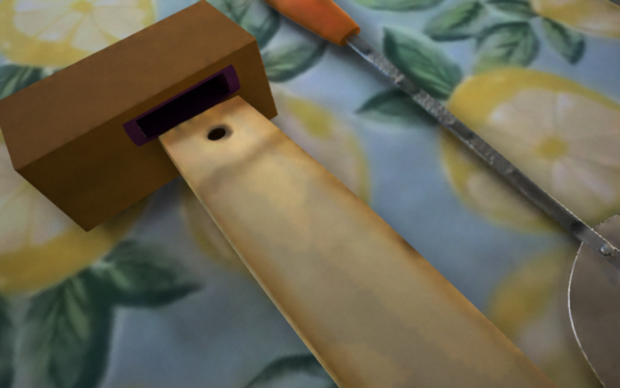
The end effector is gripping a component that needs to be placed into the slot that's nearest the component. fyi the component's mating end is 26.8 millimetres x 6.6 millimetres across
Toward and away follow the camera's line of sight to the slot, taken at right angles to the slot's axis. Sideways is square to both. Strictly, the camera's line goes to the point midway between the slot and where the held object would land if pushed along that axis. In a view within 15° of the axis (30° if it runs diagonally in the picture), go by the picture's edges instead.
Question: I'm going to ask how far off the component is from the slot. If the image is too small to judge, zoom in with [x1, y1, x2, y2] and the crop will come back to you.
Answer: [50, 0, 370, 320]
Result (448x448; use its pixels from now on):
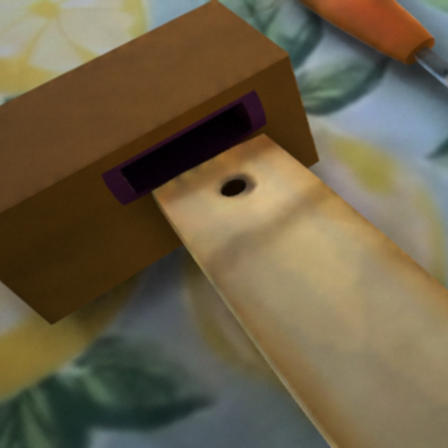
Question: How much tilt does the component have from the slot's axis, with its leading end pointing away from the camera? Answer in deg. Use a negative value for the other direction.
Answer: 4.3
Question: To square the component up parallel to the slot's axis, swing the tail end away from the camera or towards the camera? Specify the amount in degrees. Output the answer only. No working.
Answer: away, 4.3°
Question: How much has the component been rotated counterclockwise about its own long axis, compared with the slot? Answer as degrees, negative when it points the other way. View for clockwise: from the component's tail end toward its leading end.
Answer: -3.0
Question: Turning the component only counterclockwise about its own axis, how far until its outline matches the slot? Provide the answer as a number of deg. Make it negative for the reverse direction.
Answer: 3.0
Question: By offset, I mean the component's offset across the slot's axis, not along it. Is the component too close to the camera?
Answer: No.
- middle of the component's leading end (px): (209, 171)
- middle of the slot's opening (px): (190, 148)
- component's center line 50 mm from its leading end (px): (342, 312)
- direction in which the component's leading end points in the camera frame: [-0.58, -0.54, 0.61]
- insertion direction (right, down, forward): [-0.59, -0.59, 0.55]
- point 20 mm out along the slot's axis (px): (236, 201)
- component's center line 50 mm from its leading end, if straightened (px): (345, 327)
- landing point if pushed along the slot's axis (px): (206, 168)
